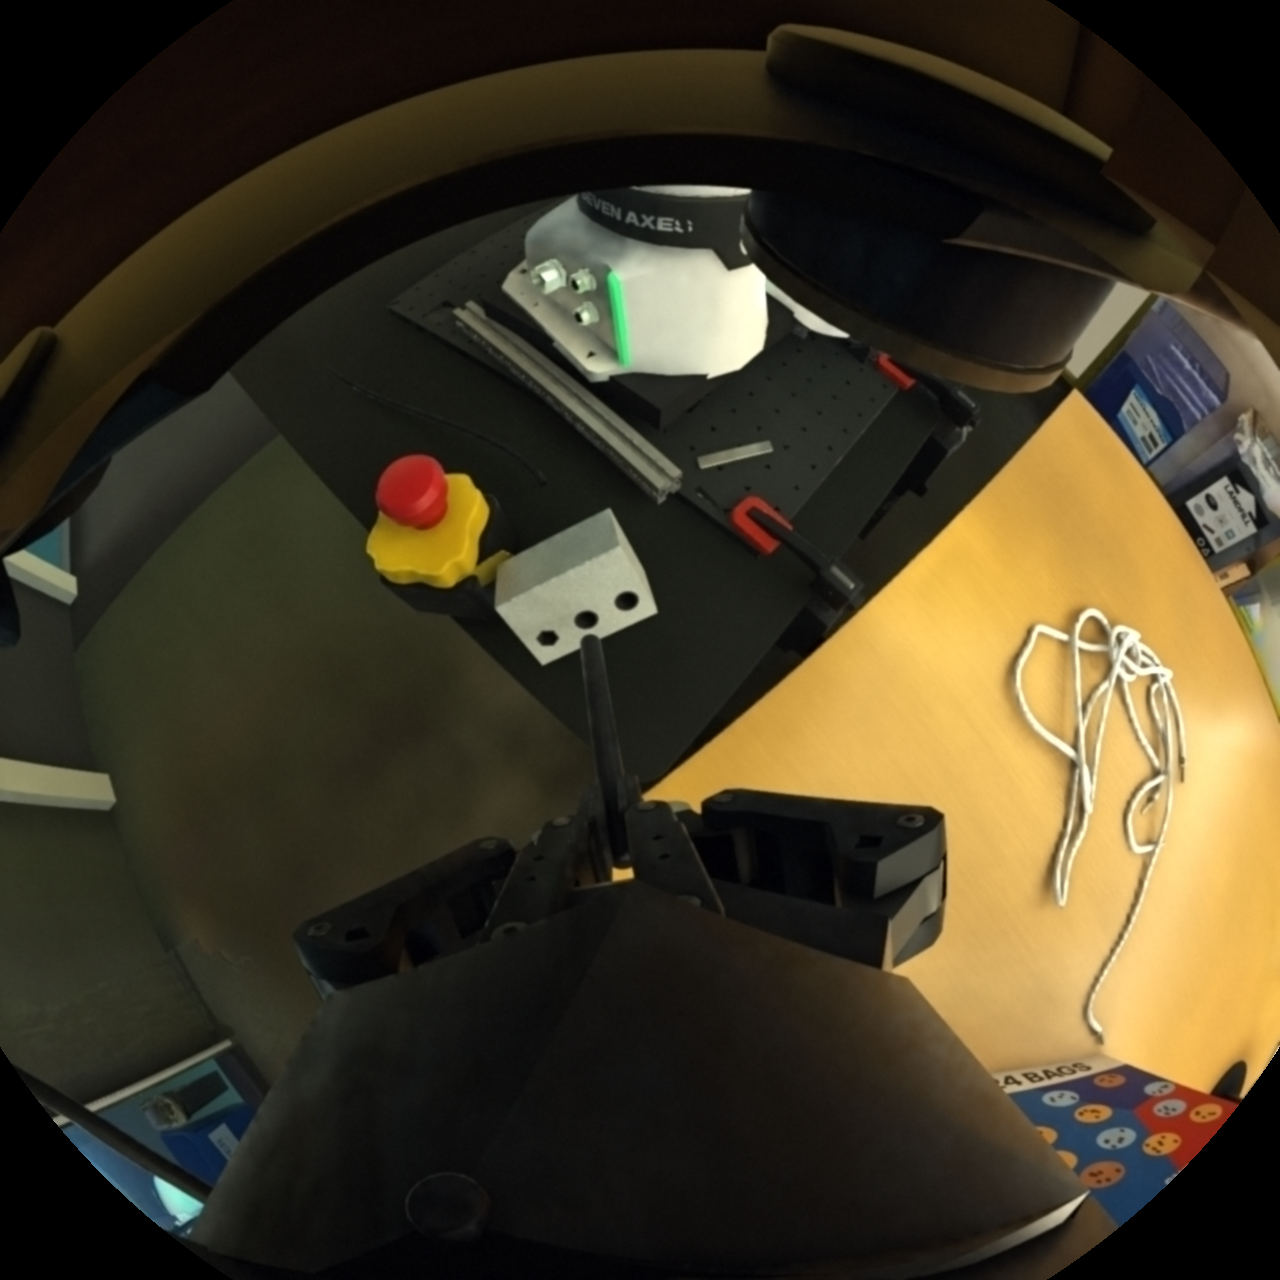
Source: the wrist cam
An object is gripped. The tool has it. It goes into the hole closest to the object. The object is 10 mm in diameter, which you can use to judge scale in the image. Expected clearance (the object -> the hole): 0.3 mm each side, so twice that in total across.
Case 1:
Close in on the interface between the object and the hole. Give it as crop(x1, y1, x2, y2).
crop(510, 580, 640, 710)
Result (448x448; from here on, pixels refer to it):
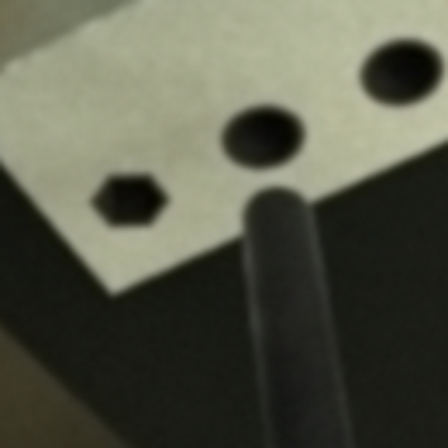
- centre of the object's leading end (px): (275, 206)
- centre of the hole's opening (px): (263, 138)
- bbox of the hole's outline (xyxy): [228, 110, 298, 165]
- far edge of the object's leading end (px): (279, 232)
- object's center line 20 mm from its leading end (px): (287, 293)
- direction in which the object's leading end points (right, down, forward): [-0.16, -0.57, 0.81]
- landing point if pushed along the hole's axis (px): (261, 118)

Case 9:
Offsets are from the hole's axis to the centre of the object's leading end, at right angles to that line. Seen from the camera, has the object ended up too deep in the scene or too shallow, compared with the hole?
Too shallow

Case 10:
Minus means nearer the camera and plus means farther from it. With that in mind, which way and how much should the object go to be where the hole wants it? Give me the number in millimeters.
+4 mm

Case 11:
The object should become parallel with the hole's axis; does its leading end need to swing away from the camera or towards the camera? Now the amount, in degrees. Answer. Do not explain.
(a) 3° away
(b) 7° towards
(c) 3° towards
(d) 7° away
b

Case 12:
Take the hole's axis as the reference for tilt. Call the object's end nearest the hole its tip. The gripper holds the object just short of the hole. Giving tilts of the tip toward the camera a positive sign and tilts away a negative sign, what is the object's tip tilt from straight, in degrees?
-7°
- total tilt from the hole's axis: 7°
